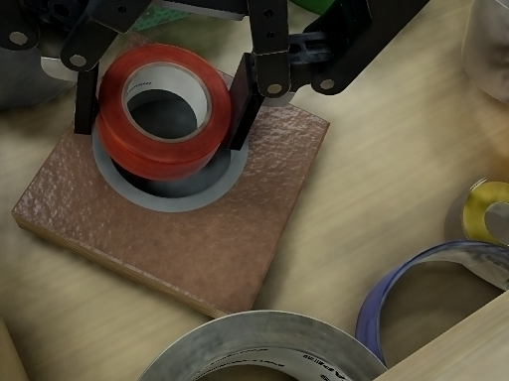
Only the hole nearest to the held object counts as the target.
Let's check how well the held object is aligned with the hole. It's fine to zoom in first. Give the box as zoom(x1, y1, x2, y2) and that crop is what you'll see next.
zoom(30, 0, 290, 260)
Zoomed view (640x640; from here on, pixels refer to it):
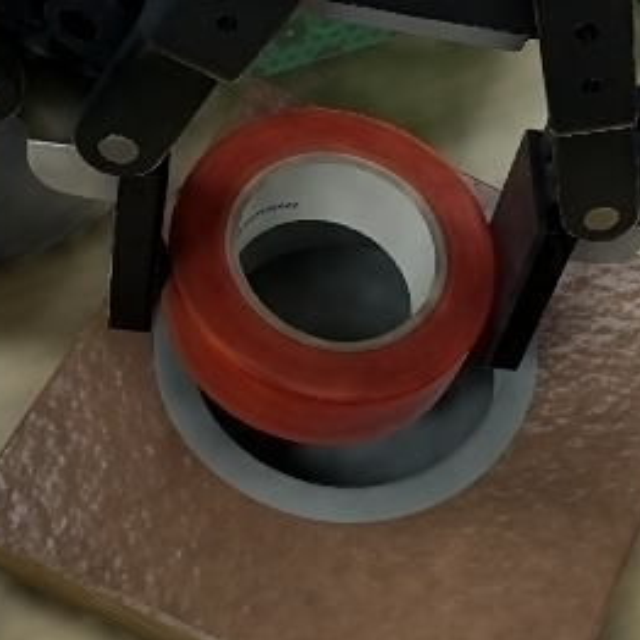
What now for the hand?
Tilt the held object's tail end 7 deg to the left and 2 deg away from the viewer, pivoting on its bottom. Shift the held object 6 mm to the right and 5 mm toward the viewer. Then guide it straight in.
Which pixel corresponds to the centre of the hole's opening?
(350, 343)
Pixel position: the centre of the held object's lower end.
(320, 302)
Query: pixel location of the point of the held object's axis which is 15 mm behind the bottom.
(334, 262)
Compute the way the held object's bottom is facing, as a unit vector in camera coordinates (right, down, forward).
[-0.30, 0.34, 0.89]
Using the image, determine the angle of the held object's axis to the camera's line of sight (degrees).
28 deg
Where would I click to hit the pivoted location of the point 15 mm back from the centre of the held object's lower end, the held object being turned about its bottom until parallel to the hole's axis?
(323, 257)
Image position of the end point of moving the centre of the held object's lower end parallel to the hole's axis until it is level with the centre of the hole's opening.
(319, 315)
